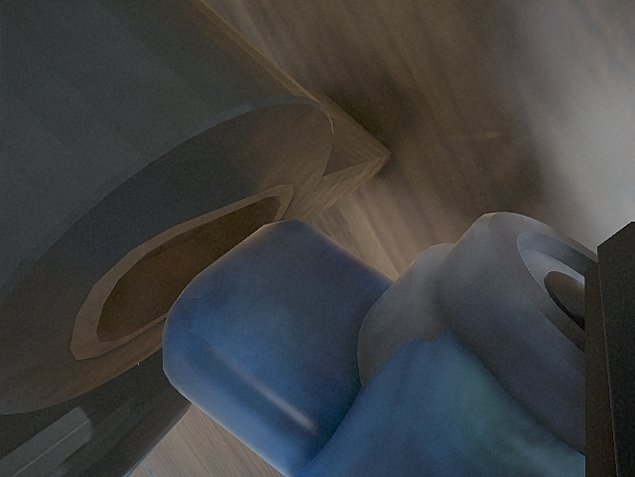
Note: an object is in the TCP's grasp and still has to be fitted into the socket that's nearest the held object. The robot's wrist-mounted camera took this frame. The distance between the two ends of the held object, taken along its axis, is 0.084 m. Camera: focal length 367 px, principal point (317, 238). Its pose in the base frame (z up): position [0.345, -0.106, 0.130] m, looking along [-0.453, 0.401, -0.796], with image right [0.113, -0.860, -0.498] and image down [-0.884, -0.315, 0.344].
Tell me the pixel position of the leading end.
(217, 271)

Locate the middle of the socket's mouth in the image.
(203, 263)

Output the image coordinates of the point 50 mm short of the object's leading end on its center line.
(475, 460)

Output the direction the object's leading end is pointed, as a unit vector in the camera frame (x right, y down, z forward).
[-0.82, -0.56, 0.12]

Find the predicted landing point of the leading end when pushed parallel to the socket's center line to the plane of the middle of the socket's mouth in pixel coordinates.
(202, 256)

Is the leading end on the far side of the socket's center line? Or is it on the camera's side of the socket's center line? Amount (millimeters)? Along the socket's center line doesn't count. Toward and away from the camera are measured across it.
camera's side, 3 mm

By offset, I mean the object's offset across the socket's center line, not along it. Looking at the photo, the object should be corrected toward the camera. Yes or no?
No

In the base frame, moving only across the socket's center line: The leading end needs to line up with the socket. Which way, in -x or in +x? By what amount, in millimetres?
-x, 2 mm

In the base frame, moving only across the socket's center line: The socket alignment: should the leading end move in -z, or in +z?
-z

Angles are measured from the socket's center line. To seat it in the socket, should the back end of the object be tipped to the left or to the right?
left

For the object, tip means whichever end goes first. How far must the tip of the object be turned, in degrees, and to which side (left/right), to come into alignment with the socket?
9 degrees, right

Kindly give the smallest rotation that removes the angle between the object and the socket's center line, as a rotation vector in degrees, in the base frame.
[-6, 3, -6]

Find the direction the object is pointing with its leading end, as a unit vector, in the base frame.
[0.35, 0.93, 0.12]
